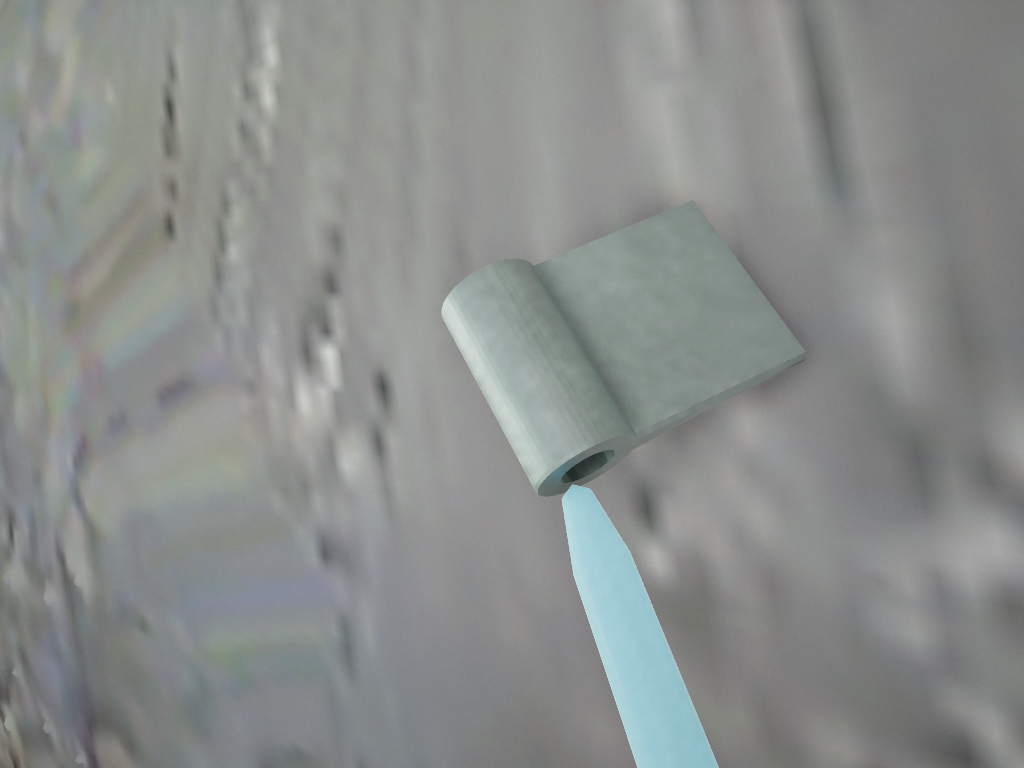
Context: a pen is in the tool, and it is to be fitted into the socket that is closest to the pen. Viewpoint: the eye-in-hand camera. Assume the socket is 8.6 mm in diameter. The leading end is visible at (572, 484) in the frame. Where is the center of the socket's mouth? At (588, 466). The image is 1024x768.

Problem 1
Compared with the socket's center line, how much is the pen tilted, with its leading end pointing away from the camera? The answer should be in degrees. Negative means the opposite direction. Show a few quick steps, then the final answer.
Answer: If it were straight, the pen would be seen about 76° from end-on
It's seen about 59° from end-on
Its back end leans 76 - 59 = 17° toward the camera, so its leading end points away from the camera
Answer: 17
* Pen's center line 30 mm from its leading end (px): (648, 688)
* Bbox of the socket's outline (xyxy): [561, 449, 614, 483]
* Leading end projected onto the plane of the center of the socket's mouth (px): (568, 477)
